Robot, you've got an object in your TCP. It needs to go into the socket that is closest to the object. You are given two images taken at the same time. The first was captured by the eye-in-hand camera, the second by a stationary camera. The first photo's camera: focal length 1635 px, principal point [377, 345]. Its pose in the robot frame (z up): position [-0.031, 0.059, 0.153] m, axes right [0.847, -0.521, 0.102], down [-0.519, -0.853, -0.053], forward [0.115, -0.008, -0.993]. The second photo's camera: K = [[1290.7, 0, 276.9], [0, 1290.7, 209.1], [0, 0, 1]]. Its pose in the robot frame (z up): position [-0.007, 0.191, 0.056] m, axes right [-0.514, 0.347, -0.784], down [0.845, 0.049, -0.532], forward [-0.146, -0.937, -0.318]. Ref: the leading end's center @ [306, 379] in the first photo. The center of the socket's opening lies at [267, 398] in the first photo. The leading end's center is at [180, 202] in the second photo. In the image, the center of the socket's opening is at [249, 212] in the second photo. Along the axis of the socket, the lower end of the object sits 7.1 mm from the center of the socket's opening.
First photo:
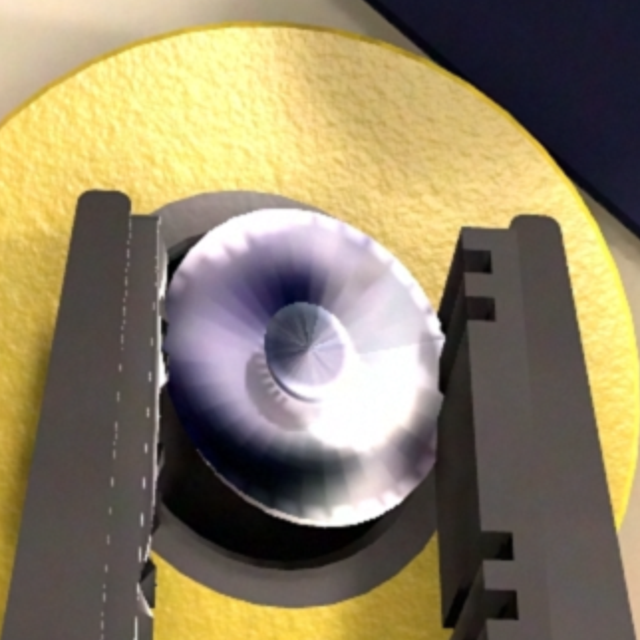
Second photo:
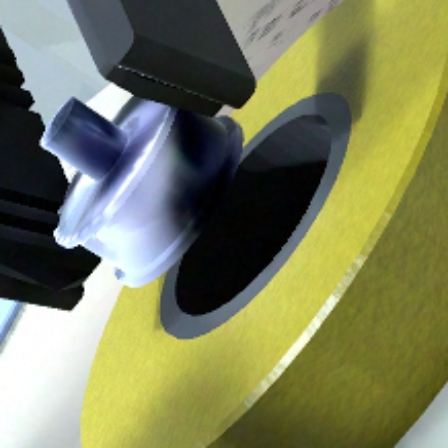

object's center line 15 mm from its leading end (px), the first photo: [319, 368]
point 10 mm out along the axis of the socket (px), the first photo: [271, 395]
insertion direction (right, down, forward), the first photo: [-0.10, 0.05, 0.99]
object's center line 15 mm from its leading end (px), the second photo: [61, 126]
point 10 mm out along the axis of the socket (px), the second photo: [174, 162]
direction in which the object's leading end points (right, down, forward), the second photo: [0.78, 0.52, 0.34]
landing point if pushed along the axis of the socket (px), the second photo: [233, 237]
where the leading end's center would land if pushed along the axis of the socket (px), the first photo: [301, 382]
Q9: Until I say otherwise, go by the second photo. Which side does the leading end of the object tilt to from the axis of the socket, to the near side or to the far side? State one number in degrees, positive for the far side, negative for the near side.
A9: 1
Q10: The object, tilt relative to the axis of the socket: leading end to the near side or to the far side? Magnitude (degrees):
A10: far side, 1°
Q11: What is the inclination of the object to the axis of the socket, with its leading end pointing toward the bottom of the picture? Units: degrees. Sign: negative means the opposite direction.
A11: -1
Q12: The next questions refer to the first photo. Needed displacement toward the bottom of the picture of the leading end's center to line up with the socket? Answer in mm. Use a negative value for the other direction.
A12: 1.4
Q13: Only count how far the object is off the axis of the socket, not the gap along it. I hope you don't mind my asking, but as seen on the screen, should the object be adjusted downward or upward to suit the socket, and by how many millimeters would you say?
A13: Downward, 1.4 mm
